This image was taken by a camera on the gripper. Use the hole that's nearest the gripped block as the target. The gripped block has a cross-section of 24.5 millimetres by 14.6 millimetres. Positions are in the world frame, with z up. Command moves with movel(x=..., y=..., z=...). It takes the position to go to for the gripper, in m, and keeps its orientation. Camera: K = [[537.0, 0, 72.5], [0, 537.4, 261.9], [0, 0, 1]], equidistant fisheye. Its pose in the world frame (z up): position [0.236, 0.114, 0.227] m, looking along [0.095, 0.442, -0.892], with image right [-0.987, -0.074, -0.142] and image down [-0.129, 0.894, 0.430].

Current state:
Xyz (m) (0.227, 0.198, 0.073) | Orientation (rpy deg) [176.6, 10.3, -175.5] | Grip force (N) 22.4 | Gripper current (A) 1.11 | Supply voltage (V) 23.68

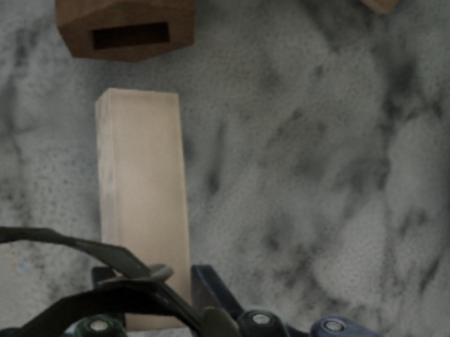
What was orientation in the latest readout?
[176.6, 10.3, -175.5]

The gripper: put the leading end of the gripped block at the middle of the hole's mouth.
movel(x=0.231, y=0.178, z=0.066)

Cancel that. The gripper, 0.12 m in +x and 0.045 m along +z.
movel(x=0.347, y=0.198, z=0.118)
